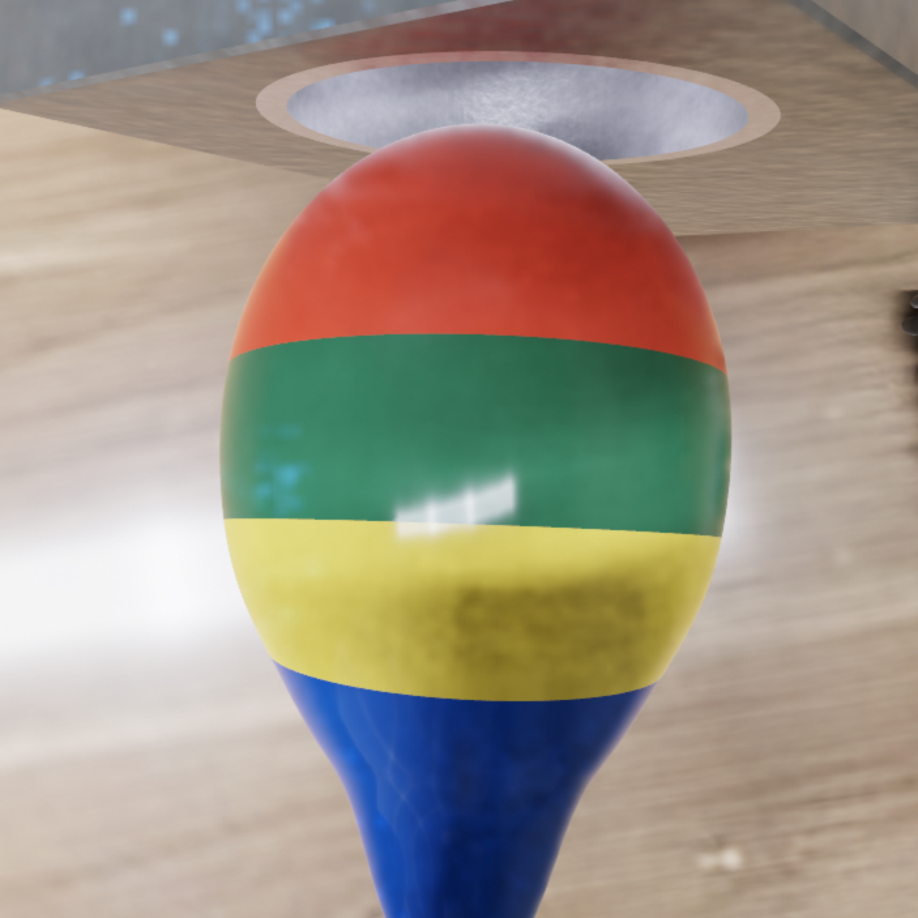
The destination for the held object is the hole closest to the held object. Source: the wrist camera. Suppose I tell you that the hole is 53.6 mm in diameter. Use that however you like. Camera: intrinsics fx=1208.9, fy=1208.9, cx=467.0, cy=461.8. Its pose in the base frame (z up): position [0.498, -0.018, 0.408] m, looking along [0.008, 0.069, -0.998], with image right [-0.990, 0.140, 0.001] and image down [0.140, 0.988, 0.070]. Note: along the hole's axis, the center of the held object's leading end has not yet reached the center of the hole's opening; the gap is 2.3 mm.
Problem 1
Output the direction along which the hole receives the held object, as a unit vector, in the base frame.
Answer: [-0.17, -0.99, 0.00]
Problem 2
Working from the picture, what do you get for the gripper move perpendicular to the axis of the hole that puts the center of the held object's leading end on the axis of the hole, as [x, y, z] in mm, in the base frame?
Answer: [-3.4, 0.6, -4.1]
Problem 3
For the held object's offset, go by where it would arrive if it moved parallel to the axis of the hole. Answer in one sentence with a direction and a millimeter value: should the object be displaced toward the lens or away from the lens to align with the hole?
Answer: It should be displaced 4.2 mm away from the lens.
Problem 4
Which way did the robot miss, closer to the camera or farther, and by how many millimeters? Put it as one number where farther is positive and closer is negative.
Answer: -4.2 mm
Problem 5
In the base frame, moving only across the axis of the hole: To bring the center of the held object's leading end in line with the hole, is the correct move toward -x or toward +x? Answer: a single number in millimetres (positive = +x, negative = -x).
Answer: -3.4
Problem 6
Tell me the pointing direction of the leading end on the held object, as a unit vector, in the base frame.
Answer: [-0.18, -0.98, -0.09]
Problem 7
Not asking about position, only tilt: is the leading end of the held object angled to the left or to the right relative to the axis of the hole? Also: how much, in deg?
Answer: 0 deg
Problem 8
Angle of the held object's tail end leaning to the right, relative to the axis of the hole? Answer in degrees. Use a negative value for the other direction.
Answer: 0
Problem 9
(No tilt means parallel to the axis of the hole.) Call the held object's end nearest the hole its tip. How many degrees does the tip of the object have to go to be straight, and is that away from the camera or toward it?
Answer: 5°, toward the camera
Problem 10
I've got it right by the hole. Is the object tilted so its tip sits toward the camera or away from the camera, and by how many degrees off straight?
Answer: Tip away from the camera, 5°
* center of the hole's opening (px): (516, 120)
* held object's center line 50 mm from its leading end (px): (470, 568)
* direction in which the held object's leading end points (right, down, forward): [0.04, -1.00, 0.02]
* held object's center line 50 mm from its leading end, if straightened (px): (473, 564)
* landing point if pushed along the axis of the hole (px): (487, 112)
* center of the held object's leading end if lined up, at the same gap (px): (515, 140)
